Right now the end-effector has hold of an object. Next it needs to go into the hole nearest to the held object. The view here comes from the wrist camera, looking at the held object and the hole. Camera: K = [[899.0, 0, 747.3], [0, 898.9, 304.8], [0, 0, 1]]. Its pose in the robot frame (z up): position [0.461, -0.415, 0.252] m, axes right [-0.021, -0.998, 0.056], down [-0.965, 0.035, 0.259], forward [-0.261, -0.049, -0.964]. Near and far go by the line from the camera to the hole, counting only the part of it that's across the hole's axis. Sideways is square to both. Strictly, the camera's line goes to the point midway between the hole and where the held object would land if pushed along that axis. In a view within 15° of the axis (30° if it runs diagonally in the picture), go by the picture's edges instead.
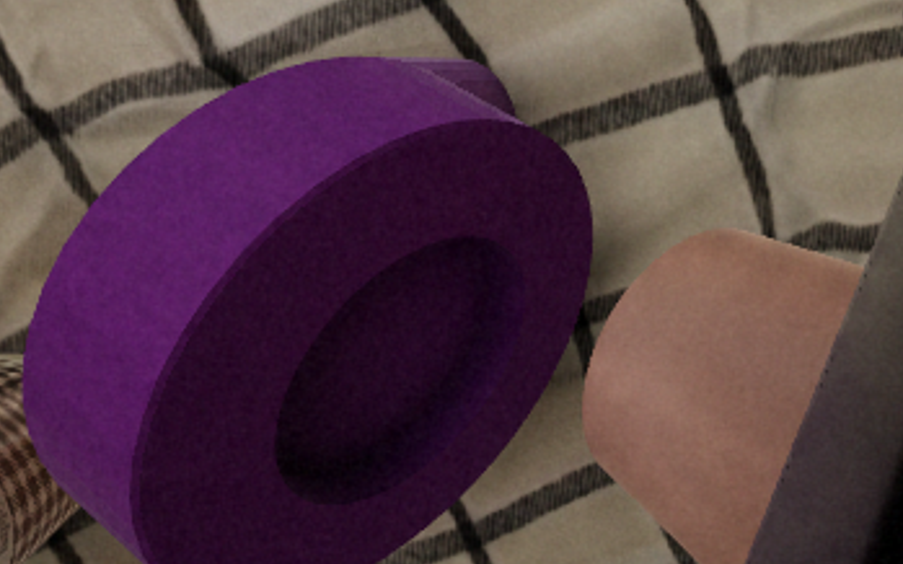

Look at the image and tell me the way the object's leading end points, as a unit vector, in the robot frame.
[0.23, 0.69, -0.69]
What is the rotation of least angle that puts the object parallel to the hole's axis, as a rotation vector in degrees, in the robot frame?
[13, -10, -6]
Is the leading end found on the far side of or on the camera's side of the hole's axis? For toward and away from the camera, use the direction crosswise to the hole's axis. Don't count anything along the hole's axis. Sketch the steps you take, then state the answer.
Leading end at [686, 354], hole at [415, 372]
Gap along the axis ≈ 41.0 mm
Pushed straight in, it lands at [542, 265]
Its miss has a component of 39.9 px away from the camera
Scale that way ≈ 2.49 px/mm
Offset = 39.9 / 2.49 = 16.0 mm
Answer: Far side
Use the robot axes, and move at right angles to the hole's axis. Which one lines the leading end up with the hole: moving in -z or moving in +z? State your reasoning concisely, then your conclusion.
Move down in the image ≈ 33.8 mm, along [-0.74, 0.58, 0.35]
Move away from the camera ≈ -16.0 mm, along [-0.55, -0.21, -0.81]
z: 33.8 × 0.35 + -16.0 × -0.81 = 24.8 mm
Answer: +z
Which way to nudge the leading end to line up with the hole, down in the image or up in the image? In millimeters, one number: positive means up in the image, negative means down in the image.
-33.8
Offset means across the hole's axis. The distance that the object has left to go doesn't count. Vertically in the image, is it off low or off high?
High
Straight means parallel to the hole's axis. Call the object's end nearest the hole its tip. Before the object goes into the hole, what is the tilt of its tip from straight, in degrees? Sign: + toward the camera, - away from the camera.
-17°
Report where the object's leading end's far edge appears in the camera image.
[742, 402]
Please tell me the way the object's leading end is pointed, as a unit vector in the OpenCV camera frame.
[-0.73, -0.37, 0.57]
